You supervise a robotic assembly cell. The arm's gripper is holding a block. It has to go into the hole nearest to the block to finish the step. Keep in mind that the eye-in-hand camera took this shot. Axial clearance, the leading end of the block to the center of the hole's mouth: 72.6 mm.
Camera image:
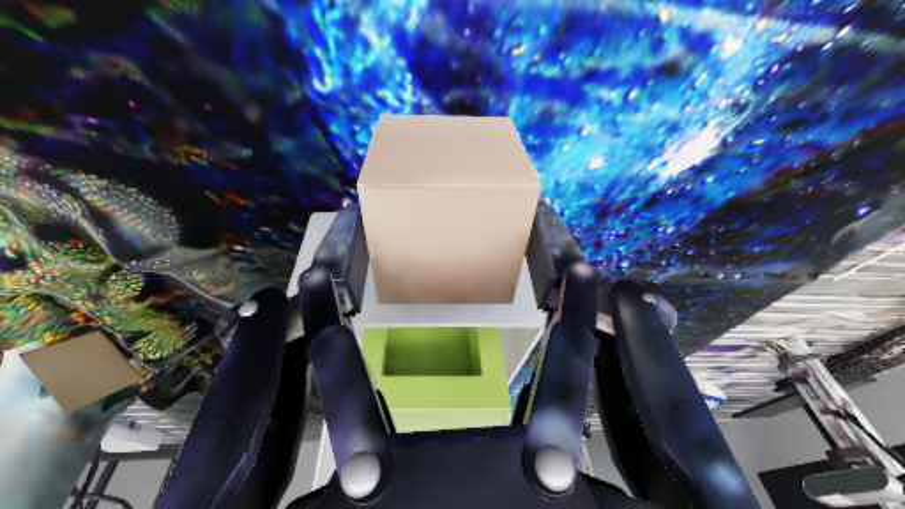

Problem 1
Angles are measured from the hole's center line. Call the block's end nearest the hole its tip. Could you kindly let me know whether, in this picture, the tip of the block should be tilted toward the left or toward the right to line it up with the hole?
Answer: The tip should be tilted toward the left.
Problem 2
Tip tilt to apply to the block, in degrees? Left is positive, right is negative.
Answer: +6°
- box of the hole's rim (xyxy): [380, 288, 482, 376]
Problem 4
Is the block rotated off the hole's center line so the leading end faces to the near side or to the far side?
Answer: near side
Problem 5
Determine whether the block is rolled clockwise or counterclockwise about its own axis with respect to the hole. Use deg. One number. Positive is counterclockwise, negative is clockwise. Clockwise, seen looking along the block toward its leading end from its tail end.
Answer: -1
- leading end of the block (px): (444, 257)
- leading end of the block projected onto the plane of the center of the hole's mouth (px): (431, 328)
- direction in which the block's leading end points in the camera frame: [-0.04, 0.74, 0.67]
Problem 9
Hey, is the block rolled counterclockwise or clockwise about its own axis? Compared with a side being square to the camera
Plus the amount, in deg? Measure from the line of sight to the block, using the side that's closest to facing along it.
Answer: 2° counterclockwise
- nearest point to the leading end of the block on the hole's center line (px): (445, 258)
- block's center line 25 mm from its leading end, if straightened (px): (451, 221)
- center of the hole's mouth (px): (432, 329)
